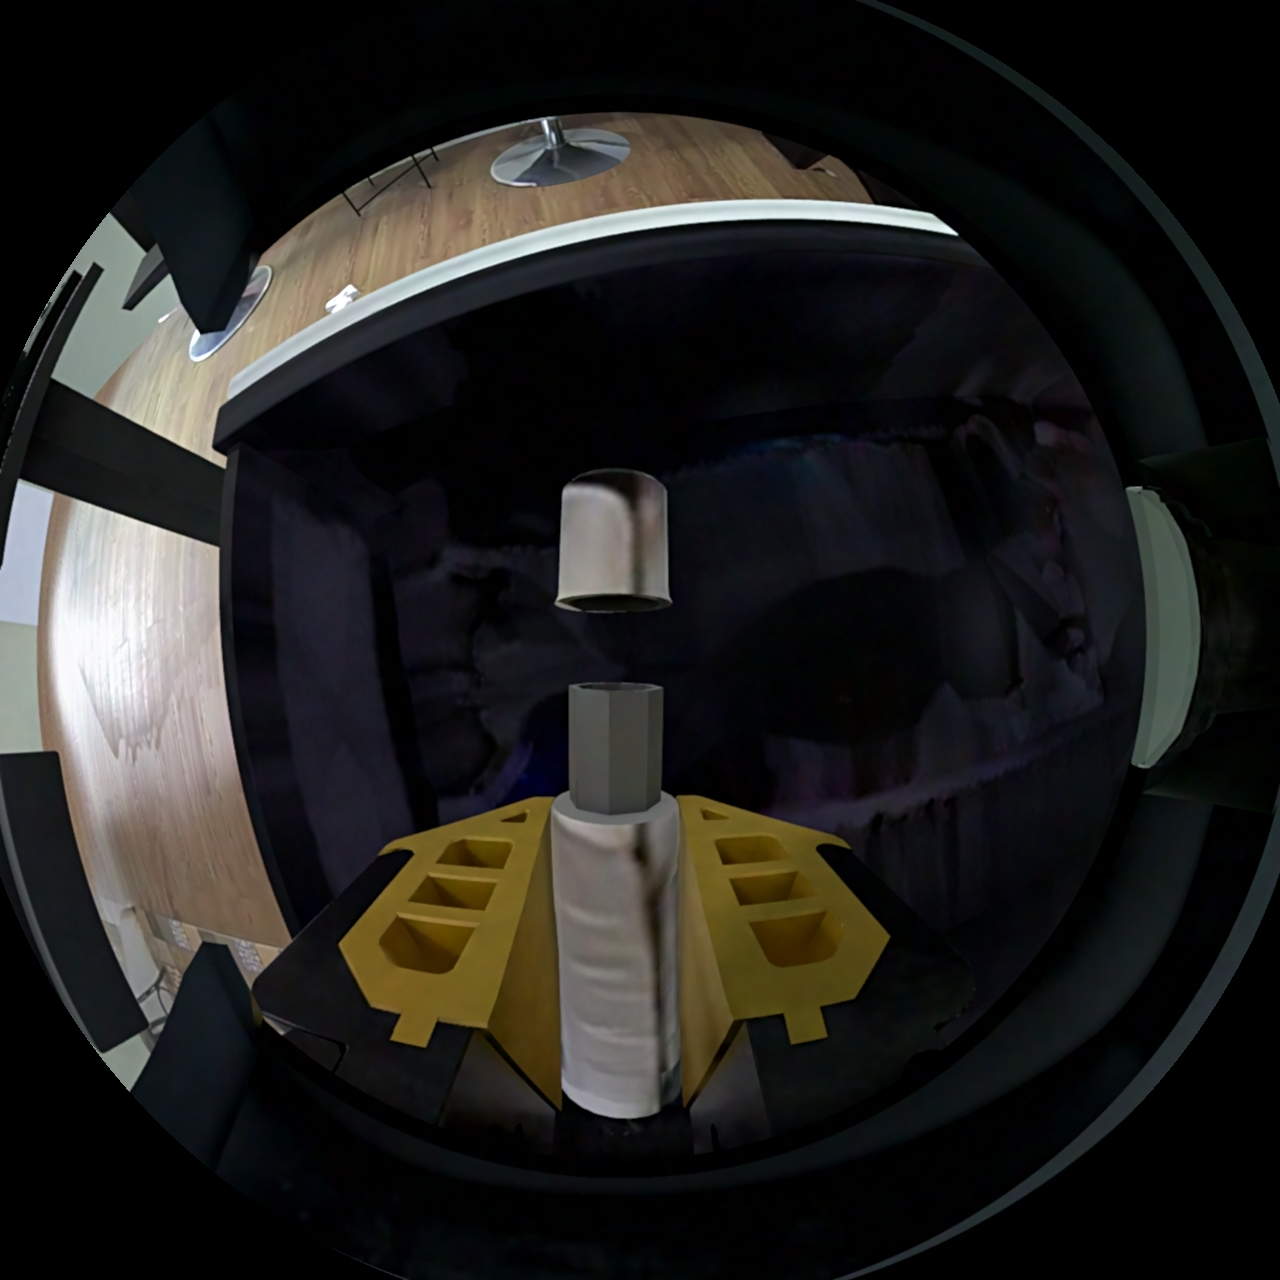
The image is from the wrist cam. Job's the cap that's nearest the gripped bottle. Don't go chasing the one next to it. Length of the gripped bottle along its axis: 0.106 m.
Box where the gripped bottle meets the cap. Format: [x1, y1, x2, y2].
[280, 450, 910, 1080]
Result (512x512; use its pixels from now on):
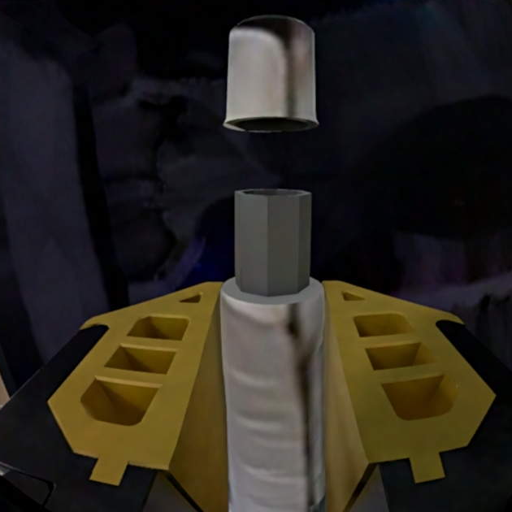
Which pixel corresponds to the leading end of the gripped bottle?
(272, 191)
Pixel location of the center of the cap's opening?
(271, 125)
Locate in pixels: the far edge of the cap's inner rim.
(271, 130)
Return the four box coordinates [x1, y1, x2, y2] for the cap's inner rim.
[233, 118, 308, 130]
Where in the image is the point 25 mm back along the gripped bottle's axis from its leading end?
(273, 296)
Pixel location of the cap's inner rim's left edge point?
(233, 125)
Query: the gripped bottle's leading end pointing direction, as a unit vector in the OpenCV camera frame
[0.01, -1.00, 0.01]
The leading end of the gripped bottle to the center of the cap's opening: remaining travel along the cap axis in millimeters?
16.3 mm
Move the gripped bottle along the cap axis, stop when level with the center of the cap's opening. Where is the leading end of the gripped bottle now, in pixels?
(272, 120)
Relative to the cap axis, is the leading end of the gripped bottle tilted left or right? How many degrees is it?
0°
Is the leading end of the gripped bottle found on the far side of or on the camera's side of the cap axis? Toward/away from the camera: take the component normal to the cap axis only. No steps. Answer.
camera's side
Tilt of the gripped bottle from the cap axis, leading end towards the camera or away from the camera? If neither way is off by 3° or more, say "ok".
towards
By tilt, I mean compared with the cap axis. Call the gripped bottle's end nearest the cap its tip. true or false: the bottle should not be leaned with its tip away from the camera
false
